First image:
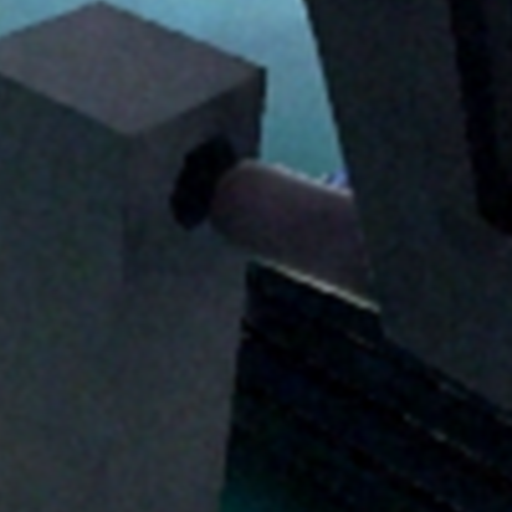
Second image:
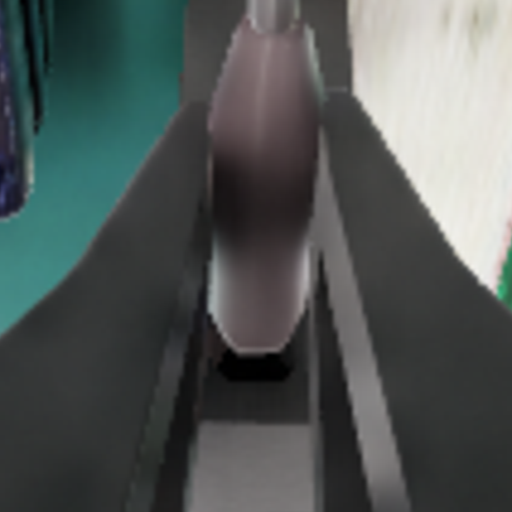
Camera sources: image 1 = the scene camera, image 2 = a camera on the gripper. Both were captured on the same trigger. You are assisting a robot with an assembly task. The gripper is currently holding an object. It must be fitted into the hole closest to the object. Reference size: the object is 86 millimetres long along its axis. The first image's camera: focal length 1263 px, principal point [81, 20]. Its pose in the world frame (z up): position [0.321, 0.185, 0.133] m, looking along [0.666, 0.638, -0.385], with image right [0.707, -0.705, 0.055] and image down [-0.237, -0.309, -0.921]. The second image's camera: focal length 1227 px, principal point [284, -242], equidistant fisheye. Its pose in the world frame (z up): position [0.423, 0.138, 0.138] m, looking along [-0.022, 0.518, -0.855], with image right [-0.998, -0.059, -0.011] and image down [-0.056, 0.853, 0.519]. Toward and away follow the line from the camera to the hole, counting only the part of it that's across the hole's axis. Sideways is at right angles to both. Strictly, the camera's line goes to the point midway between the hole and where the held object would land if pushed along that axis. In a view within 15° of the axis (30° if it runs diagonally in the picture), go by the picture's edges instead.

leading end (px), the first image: [227, 198]
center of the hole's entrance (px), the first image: [203, 182]
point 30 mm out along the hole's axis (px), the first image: [445, 302]
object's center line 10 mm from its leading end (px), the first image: [303, 227]
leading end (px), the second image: [256, 324]
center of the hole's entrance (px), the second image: [255, 343]
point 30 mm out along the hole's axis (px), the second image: [264, 181]
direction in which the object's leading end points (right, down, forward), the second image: [-0.04, 0.80, 0.60]
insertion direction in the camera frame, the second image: [-0.05, 0.85, 0.52]
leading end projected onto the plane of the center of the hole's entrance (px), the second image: [255, 340]
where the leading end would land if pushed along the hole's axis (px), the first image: [203, 186]
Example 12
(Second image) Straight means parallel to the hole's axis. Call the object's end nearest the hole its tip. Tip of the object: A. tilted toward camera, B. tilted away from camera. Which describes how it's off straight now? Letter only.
B
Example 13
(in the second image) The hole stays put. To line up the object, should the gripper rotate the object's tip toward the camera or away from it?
Rotate the tip 6° toward the camera.
